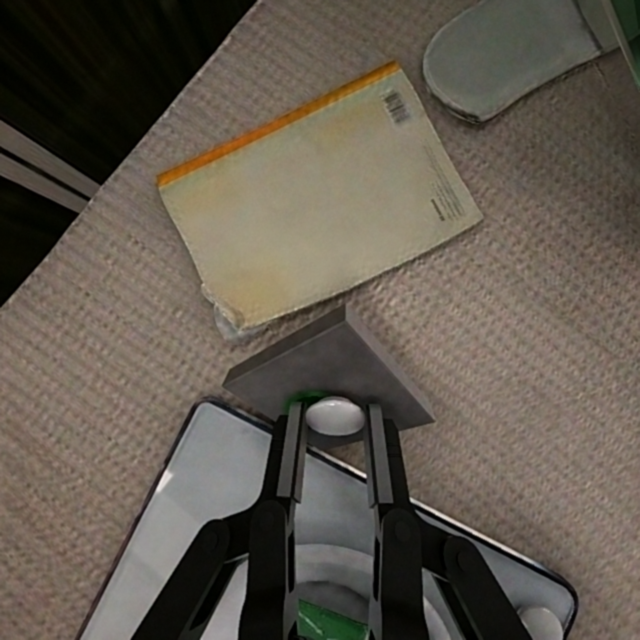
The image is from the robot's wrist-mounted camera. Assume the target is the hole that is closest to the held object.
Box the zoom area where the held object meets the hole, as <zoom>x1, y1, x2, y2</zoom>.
<zoom>220, 330, 400, 510</zoom>
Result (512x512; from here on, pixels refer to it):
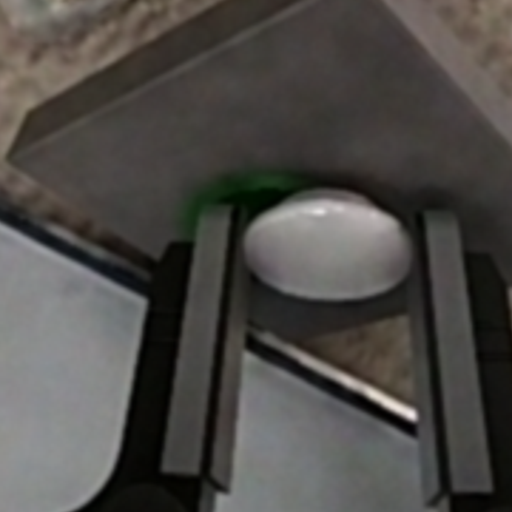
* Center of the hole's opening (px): [280, 235]
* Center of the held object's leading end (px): [328, 220]
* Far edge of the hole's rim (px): [279, 275]
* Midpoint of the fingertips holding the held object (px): [327, 266]
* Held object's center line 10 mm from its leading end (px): [327, 274]
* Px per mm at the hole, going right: 5.2
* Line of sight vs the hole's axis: 60.0 degrees
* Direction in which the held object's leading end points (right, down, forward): [0.06, -0.63, 0.78]
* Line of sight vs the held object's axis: 58.8 degrees
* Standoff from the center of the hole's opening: 2.9 mm
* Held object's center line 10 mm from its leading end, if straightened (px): [325, 274]
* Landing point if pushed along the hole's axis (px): [328, 206]
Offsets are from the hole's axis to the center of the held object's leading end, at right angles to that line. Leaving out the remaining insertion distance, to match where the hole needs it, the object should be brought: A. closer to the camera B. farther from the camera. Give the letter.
B
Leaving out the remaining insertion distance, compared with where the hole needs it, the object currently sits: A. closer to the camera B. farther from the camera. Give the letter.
A
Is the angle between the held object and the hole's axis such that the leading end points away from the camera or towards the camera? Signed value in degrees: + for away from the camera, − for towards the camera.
-0.1
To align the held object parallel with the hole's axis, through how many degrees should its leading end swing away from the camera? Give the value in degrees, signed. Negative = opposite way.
0.1
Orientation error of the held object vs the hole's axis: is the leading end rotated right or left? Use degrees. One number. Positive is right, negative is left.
-1.6
